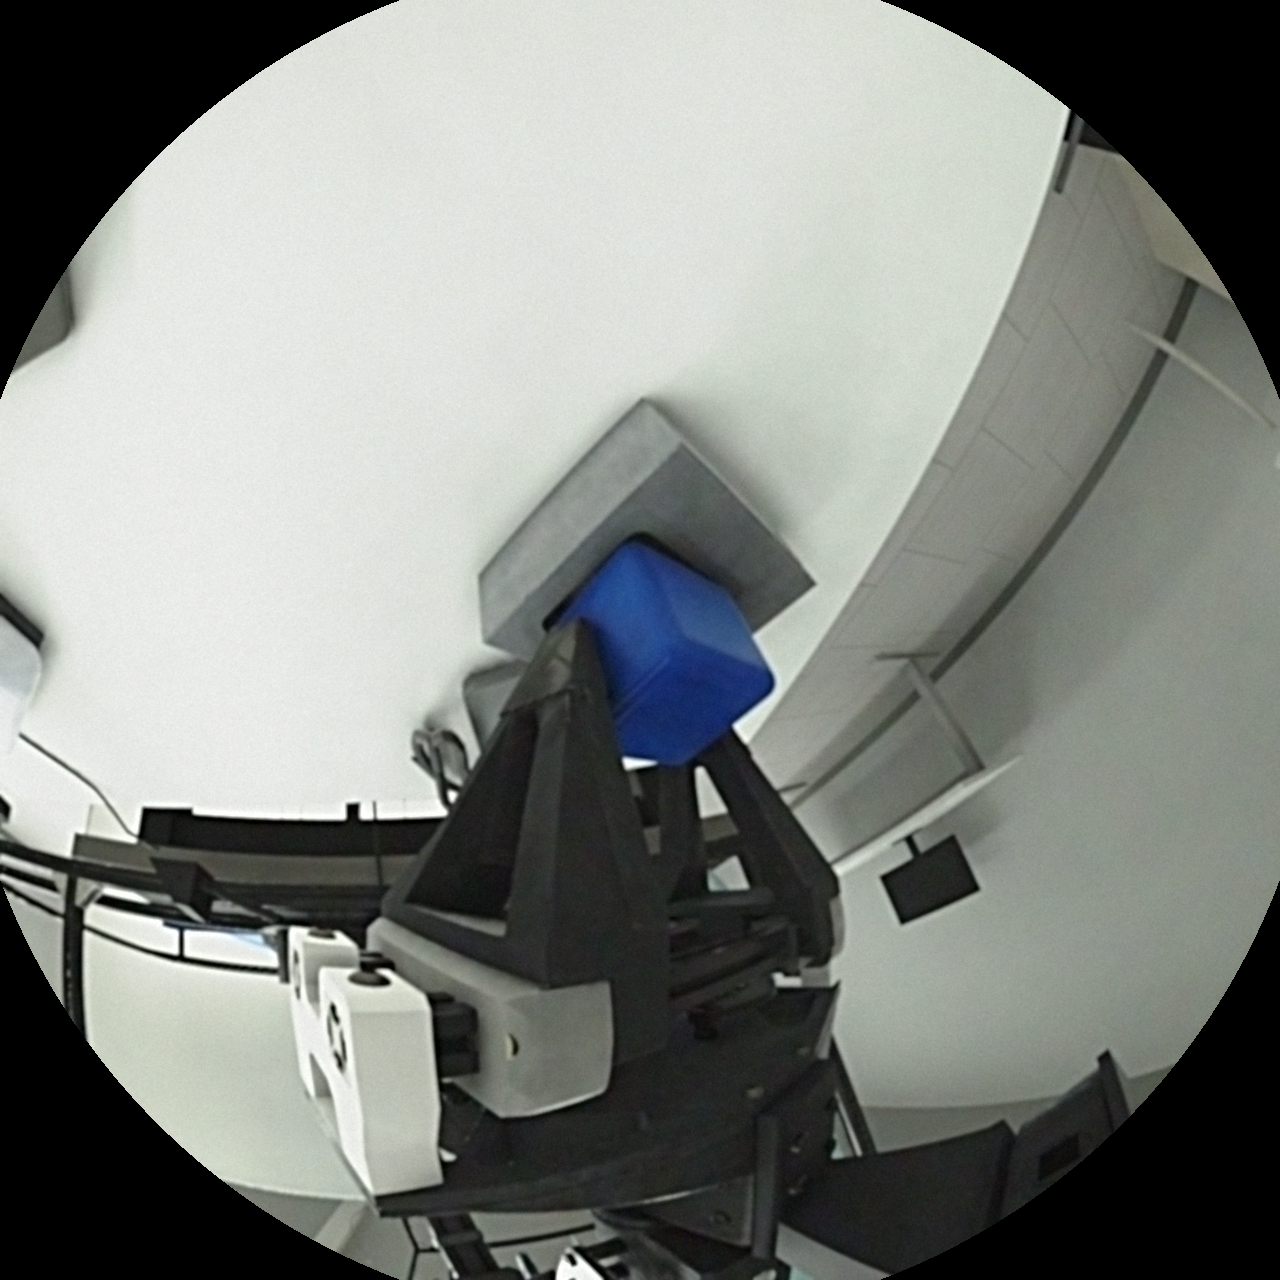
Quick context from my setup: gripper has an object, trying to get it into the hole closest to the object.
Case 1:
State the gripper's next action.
Roll the object 6 deg clockwise, as seen from its tail end. Then guide it straight in.
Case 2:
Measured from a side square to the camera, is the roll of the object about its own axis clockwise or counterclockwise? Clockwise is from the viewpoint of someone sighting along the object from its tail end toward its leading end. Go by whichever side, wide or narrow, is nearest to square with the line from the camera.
counterclockwise
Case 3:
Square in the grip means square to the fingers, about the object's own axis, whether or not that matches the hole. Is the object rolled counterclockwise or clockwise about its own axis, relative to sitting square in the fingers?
counterclockwise
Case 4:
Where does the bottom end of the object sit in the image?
(636, 609)
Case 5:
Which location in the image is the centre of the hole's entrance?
(636, 608)
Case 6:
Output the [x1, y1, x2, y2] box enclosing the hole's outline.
[535, 525, 728, 669]
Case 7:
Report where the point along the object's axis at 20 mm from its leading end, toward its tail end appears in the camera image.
(656, 662)
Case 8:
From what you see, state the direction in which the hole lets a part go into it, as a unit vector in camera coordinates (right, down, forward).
[-0.28, -0.74, 0.61]
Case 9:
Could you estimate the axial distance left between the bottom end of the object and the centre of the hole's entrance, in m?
0.0007 m
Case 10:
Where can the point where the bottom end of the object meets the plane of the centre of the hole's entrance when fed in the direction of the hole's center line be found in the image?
(635, 608)
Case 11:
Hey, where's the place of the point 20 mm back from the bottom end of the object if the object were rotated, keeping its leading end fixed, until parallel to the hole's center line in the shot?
(657, 663)
